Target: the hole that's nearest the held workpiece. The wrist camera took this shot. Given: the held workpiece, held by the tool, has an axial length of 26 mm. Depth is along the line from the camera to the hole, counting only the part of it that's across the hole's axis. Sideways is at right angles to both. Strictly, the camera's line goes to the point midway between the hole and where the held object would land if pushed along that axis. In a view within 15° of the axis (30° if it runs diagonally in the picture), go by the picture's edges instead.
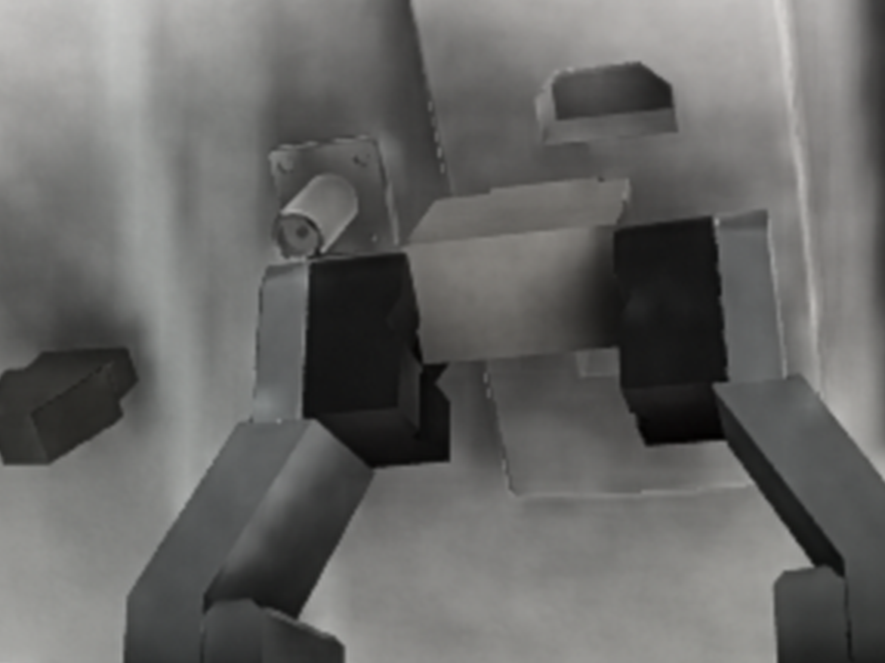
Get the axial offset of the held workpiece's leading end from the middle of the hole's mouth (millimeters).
30.9 mm
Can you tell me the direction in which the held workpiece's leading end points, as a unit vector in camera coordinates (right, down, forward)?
[0.11, -0.26, 0.96]
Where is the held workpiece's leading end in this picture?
(550,217)
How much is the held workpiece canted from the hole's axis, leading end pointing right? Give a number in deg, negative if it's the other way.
-0.9
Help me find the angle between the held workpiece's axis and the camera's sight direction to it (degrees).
18.4 degrees
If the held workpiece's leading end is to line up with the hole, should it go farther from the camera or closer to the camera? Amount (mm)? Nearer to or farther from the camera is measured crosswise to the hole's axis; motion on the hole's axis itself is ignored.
closer, 4.7 mm
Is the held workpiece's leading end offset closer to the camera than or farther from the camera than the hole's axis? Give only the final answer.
farther
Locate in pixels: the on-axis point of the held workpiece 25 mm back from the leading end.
(519,293)
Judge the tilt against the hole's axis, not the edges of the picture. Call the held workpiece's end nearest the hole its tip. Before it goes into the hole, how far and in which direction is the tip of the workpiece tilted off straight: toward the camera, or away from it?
5.9° away from the camera
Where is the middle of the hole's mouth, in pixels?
(603,103)
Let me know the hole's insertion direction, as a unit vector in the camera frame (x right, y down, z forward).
[0.16, -0.34, 0.93]
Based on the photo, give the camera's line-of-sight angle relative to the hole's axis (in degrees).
18.6 degrees
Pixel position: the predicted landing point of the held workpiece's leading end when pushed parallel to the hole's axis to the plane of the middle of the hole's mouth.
(590,133)
